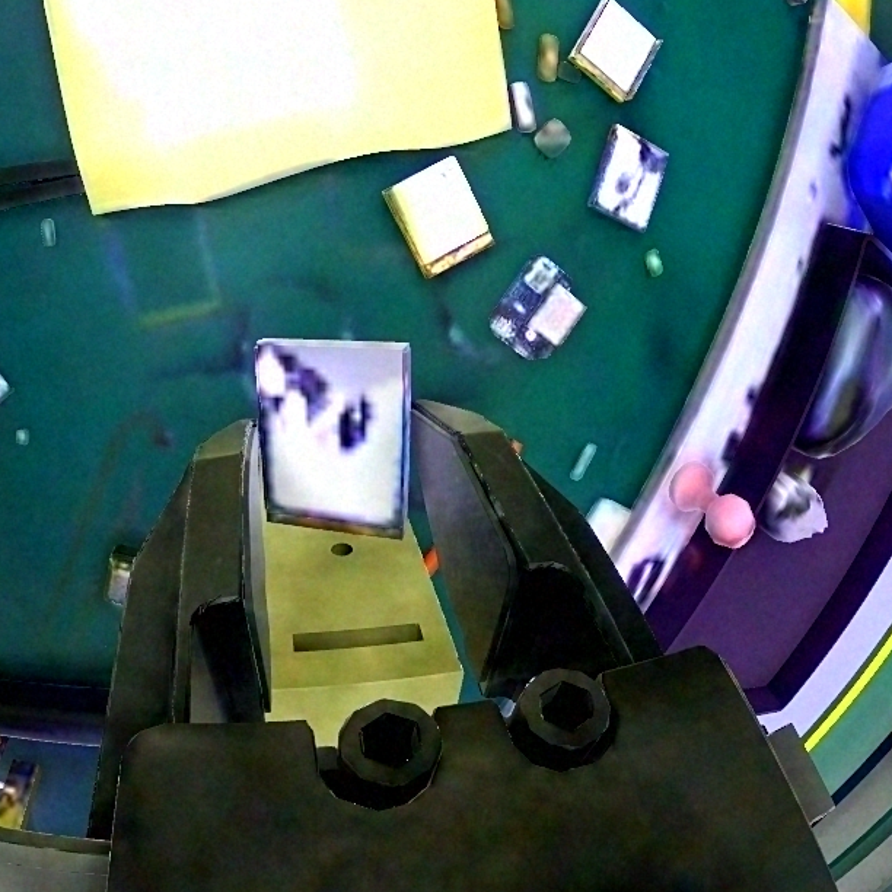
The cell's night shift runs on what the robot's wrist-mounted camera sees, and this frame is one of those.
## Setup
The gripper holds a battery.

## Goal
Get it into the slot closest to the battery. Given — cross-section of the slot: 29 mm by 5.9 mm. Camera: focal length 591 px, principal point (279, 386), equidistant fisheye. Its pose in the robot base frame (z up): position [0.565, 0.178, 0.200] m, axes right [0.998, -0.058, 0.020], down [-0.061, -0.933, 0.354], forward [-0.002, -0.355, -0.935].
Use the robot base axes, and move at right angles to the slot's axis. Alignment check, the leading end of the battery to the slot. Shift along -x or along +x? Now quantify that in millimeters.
5.0 mm +x

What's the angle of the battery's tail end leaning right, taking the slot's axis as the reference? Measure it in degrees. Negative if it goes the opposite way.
0

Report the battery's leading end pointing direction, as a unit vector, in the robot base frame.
[-0.01, -0.99, 0.11]

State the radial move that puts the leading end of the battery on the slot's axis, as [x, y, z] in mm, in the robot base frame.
[5.0, 0.0, 0.0]

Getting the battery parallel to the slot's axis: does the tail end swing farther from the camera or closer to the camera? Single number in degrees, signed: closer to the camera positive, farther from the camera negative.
6

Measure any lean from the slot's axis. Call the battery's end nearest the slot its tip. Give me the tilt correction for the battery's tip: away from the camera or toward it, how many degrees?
Away from the camera, 6°

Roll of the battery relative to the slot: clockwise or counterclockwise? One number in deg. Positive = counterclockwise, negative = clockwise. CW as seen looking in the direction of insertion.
-23

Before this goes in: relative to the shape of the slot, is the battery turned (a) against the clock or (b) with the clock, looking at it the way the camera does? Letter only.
b

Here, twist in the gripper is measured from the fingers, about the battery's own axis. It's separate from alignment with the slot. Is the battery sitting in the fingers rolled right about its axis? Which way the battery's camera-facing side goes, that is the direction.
no

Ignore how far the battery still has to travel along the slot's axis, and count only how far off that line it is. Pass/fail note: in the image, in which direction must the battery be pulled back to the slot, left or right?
Right

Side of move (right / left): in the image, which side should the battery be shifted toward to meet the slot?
Right
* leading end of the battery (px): (334, 527)
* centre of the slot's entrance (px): (357, 638)
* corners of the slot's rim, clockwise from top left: (292, 633), (418, 622), (424, 640), (293, 652)
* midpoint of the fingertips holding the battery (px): (331, 419)
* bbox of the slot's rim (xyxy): [292, 622, 424, 652]
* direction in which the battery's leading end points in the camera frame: [0.05, 0.97, 0.25]
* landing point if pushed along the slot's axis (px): (335, 639)
